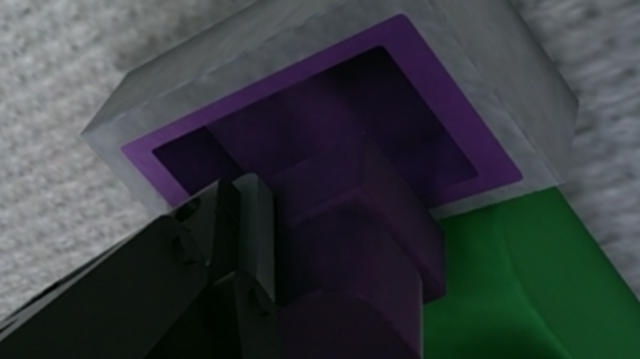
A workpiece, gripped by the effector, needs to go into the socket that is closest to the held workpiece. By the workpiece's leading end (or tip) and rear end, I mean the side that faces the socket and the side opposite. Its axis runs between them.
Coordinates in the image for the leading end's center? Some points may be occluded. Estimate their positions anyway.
(281, 242)
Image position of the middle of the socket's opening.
(301, 162)
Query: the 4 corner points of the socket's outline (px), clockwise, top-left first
(149, 150), (381, 43), (481, 176), (240, 252)
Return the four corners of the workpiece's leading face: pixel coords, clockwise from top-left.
(129, 249), (364, 129), (447, 234), (213, 335)
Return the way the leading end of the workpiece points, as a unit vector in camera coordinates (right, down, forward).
[0.17, -0.55, 0.82]
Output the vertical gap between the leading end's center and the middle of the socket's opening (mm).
9.4 mm
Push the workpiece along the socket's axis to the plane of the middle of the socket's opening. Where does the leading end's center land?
(295, 212)
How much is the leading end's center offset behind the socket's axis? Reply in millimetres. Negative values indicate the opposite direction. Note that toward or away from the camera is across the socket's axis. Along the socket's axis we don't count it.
15.4
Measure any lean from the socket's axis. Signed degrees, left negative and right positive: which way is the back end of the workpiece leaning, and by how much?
+10°
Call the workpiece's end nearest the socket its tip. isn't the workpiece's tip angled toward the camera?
no
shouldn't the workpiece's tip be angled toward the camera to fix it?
yes
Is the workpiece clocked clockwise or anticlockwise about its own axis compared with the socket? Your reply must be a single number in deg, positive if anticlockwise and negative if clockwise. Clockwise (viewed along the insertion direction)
-2
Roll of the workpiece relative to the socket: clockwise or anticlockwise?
Clockwise
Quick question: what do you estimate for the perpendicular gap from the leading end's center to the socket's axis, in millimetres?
15.8 mm
